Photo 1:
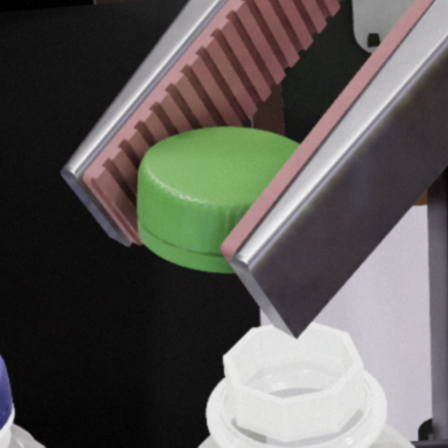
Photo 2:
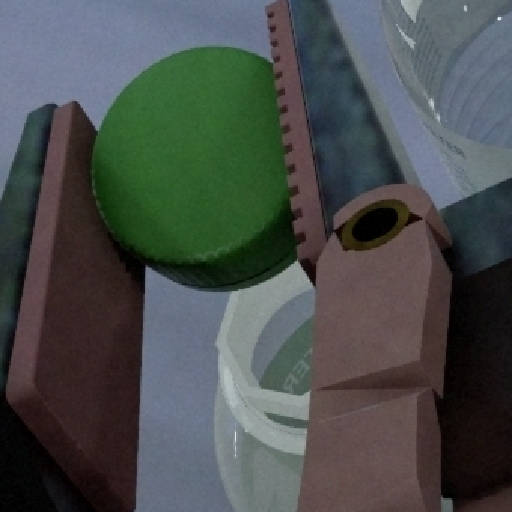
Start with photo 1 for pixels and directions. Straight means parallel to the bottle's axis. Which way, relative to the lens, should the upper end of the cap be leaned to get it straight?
Toward the lens
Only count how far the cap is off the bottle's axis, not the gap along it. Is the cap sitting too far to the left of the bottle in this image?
Yes
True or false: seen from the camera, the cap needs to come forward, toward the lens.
False
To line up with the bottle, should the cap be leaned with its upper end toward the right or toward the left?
Its upper end should be leaned toward the left.
